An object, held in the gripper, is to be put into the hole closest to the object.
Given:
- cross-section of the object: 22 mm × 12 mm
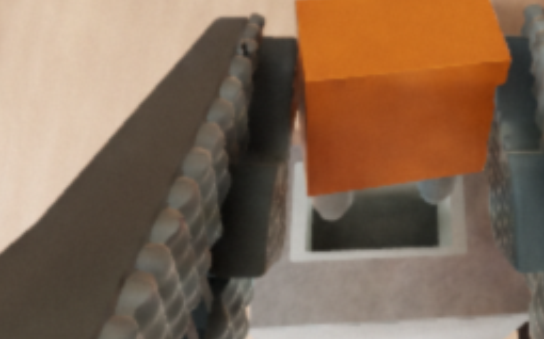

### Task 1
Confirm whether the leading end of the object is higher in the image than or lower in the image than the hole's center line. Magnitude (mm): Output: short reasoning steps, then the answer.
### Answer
Leading end at (383, 201), hole at (379, 207)
Gap along the axis ≈ 16.9 mm
Pushed straight in, it lands at (379, 231)
Its miss has a component of 23.8 px toward the bottom of the picture
Scale that way ≈ 6.4 px/mm
Offset = 23.8 / 6.4 = 3.7 mm
Answer: 3.7 mm lower

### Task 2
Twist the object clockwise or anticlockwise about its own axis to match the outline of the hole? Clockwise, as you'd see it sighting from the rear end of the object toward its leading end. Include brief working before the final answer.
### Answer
Across its leading end, its midline runs from (315, 211) to (448, 191)
Matched to the hole, that would run from (315, 203) to (450, 199)
So it's rolled about 8° anticlockwise
Answer: Clockwise

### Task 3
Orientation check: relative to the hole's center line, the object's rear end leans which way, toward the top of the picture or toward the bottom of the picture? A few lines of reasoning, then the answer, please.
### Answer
Leading end at (383, 201)
30 mm back along its center line: (398, 63)
If it were straight, that would be at (395, 123)
The difference has a component of 63.6 px toward the top of the picture
At about 8.4 px/mm, that's 63.6 / 8.4 = 7.6 mm
Its rear end leans asin(7.6 / 30) = 15° that way, so its leading end points toward the bottom of the picture
Answer: Up

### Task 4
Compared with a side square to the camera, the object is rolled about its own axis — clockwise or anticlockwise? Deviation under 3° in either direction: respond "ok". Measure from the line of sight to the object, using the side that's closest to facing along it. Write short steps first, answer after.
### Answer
Across its leading end, its midline runs from (315, 211) to (448, 191)
Square to the camera, that would run from (316, 195) to (450, 206)
So it's rolled about 15° anticlockwise
Answer: Anticlockwise
